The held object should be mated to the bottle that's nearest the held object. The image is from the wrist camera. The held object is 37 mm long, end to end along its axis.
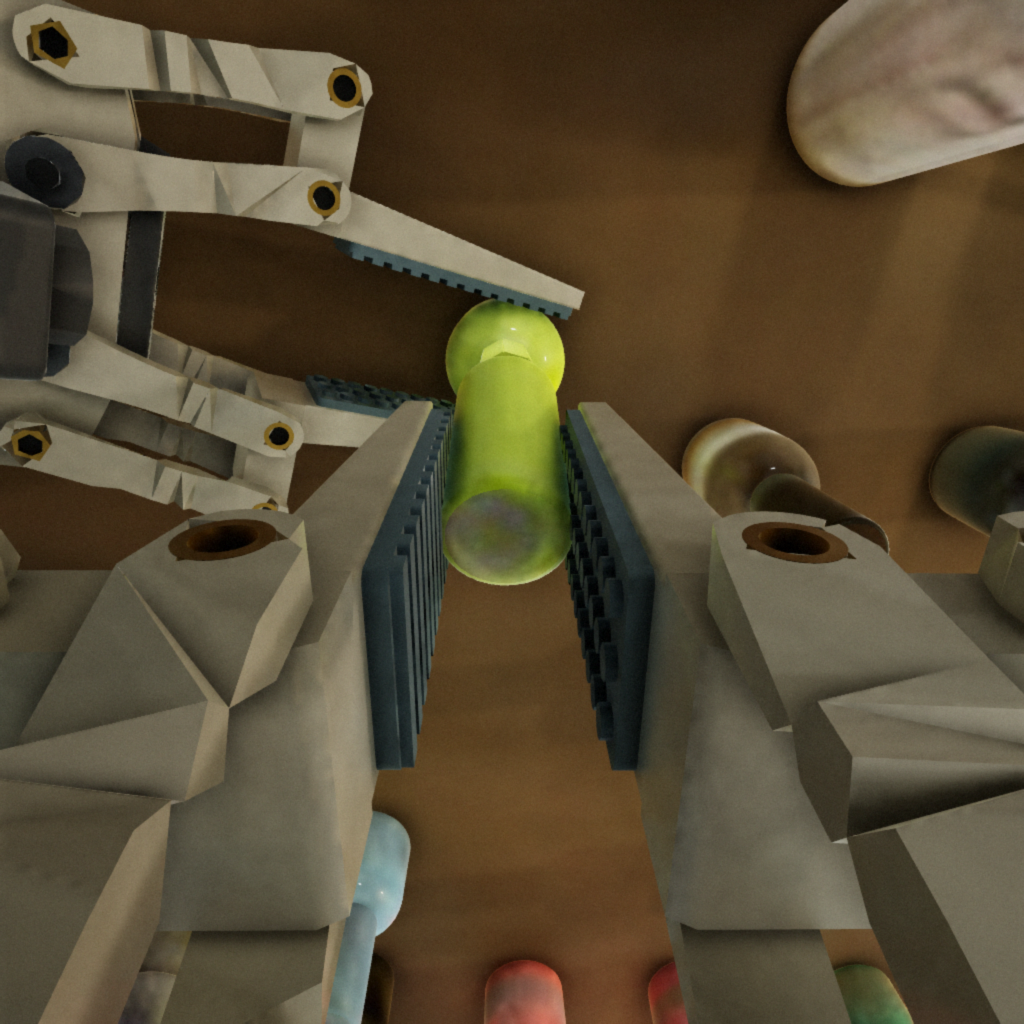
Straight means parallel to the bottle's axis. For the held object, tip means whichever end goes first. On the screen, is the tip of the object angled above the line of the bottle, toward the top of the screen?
Yes
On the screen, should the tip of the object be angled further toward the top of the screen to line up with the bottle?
No
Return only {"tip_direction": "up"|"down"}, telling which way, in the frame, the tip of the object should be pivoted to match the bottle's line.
{"tip_direction": "down"}
